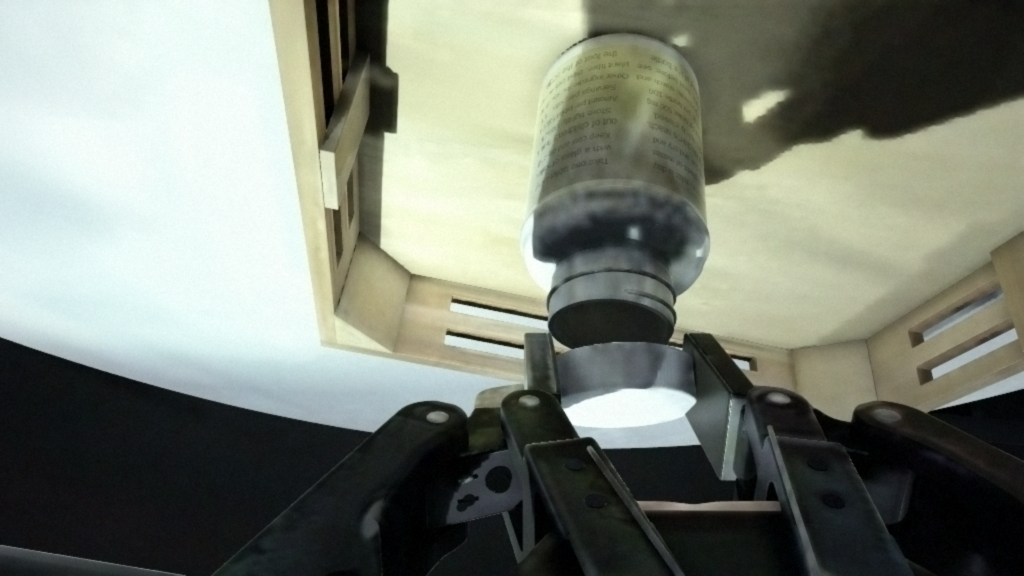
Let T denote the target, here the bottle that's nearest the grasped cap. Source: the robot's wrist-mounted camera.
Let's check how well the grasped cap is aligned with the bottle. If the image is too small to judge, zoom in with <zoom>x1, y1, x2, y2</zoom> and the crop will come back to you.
<zoom>510, 240, 750, 480</zoom>
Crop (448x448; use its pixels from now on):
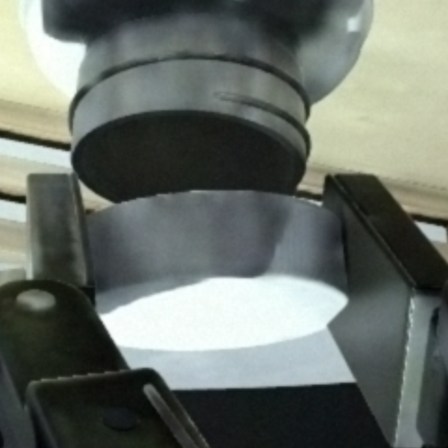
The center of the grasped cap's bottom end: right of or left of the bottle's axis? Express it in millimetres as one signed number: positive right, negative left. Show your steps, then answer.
Leading end at [199, 239], bottle at [186, 168]
Gap along the axis ≈ 11.6 mm
Pushed straight on, it lands at [201, 168]
Its miss has a component of 15.5 px right
Scale that way ≈ 6.79 px/mm
Offset = 15.5 / 6.79 = 2.3 mm
Answer: 2.3
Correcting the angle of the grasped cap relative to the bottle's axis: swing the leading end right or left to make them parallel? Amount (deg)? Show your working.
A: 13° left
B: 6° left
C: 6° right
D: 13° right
Leading end at [199, 239]
10 mm back along its center line: [205, 307]
If it were straight, that would be at [198, 305]
The difference has a component of 7.4 px right
At about 7.26 px/mm, that's 7.4 / 7.26 = 1.0 mm
Its rear end leans asin(1.0 / 10) = 6° that way, so its leading end points left
Answer: C
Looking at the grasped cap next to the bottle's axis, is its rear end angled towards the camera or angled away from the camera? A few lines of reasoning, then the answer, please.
If it were straight, the grasped cap would be seen about 65° from end-on
It's seen about 72° from end-on
Its rear end leans 72 - 65 = 7° away from the camera, so its leading end points towards the camera
Answer: away
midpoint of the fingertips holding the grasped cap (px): [195, 233]
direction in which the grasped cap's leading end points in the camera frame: [0.00, -0.90, 0.44]
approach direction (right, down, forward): [0.11, -0.85, 0.52]
